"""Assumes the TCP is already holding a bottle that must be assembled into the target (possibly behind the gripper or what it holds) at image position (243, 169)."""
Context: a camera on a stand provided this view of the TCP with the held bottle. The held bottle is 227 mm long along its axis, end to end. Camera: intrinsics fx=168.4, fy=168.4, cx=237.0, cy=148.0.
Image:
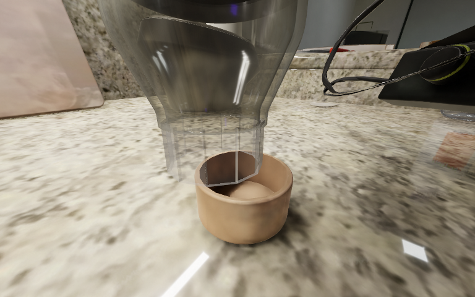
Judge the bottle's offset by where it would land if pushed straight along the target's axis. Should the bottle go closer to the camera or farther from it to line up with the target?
Farther
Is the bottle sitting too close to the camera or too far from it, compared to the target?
Too close
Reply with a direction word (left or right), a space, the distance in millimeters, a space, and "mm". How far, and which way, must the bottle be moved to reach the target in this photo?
right 12.5 mm
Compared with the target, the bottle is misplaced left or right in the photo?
Left
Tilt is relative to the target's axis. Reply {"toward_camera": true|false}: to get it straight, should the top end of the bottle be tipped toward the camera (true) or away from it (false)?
{"toward_camera": true}
